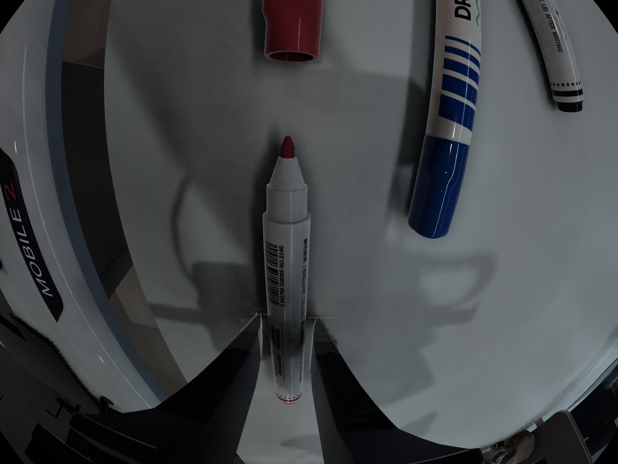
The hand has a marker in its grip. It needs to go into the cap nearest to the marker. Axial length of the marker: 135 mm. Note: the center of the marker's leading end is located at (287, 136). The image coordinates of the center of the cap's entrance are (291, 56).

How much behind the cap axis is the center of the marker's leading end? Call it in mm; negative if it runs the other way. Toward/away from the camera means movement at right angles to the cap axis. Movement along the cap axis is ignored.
-1.8
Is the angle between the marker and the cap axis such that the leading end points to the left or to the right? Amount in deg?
Left, 1°
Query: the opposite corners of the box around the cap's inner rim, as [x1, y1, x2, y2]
[269, 51, 313, 61]
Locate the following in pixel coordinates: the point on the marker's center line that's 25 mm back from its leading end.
(286, 218)
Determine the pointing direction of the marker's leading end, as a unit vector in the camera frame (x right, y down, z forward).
[0.04, -0.90, -0.44]
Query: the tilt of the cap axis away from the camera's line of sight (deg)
77°
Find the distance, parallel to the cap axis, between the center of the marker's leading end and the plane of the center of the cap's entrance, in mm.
23.0 mm
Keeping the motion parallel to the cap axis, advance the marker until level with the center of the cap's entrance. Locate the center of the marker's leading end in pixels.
(292, 55)
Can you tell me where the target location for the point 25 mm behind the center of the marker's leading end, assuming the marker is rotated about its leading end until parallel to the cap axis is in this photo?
(285, 218)
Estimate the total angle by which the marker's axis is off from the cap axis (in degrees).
1°
